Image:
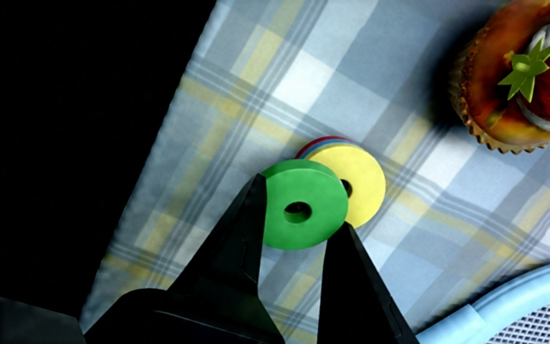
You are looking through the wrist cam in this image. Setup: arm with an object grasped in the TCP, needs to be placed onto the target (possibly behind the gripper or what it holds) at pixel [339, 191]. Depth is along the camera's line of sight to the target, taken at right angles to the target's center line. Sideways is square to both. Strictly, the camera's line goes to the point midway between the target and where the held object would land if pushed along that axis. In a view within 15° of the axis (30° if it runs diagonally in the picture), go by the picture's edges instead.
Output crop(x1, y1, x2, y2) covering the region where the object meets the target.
crop(150, 54, 440, 344)
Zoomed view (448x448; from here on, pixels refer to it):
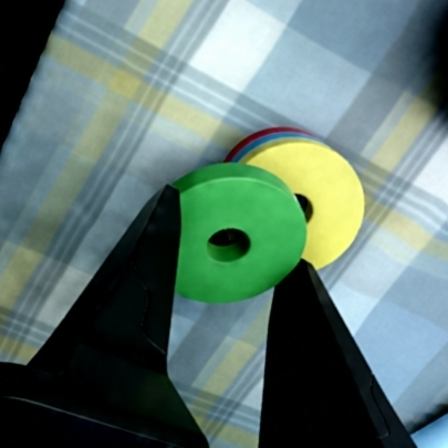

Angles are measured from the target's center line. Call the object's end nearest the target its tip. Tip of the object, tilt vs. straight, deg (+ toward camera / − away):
15°

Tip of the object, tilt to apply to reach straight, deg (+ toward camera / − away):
-15°

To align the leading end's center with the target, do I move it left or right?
right

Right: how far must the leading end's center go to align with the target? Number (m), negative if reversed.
+0.0209
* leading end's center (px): (223, 228)
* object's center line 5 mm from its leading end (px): (226, 239)
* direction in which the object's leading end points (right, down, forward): [-0.10, -0.53, 0.84]
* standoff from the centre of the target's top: 0.0115 m
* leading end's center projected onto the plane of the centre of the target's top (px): (220, 214)
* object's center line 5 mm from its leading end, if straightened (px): (225, 235)
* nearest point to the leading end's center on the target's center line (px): (302, 226)
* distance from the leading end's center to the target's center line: 0.0226 m
